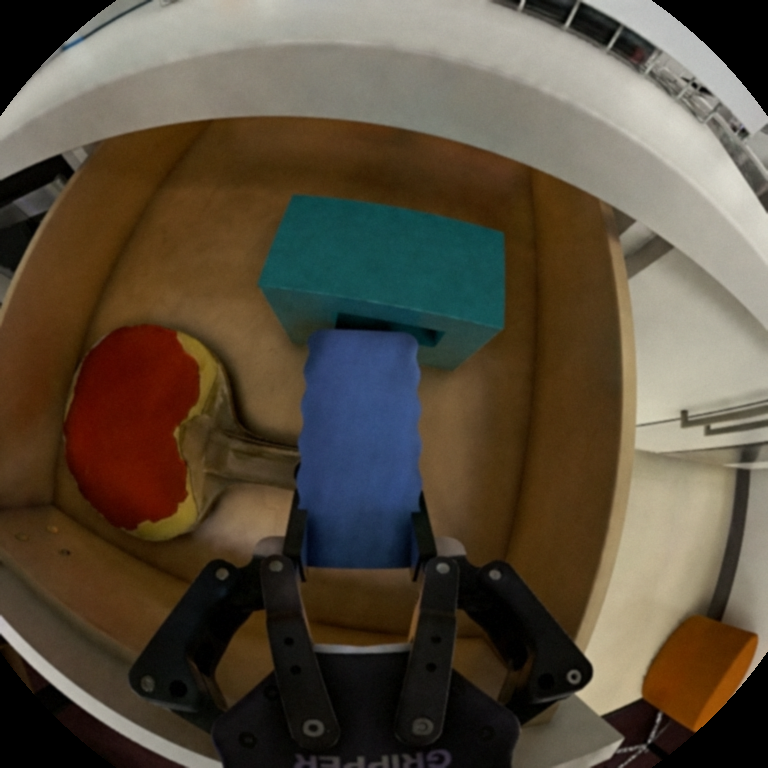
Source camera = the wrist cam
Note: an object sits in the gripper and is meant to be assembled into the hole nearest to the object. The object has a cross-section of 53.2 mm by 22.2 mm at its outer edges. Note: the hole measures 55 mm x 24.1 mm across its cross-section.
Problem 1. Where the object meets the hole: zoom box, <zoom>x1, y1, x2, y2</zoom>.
<zoom>180, 250, 530, 600</zoom>
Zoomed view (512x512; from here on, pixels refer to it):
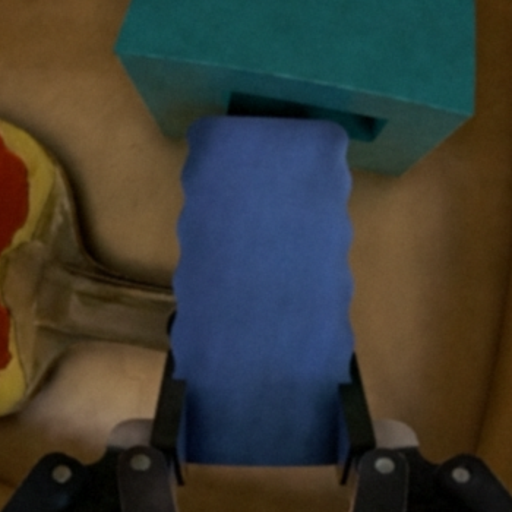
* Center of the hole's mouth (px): (302,117)
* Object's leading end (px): (266,130)
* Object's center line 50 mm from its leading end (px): (262,277)
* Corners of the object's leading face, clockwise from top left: (197,113), (337,118), (327,146), (204,141)
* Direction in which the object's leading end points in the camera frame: [0.01, -0.95, 0.31]
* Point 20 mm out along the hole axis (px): (292,172)
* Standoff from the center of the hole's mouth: 6 mm
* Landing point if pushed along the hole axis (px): (269,113)
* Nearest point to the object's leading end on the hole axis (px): (299,134)

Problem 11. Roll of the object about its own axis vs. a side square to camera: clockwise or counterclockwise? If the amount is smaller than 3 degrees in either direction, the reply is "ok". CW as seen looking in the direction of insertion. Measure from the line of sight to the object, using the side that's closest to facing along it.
ok

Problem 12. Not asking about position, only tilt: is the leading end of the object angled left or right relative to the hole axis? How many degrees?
Left, 8 degrees

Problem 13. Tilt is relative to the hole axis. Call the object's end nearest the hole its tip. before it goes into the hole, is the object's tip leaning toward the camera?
no

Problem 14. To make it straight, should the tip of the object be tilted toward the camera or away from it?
The tip should be tilted 6° toward the camera.
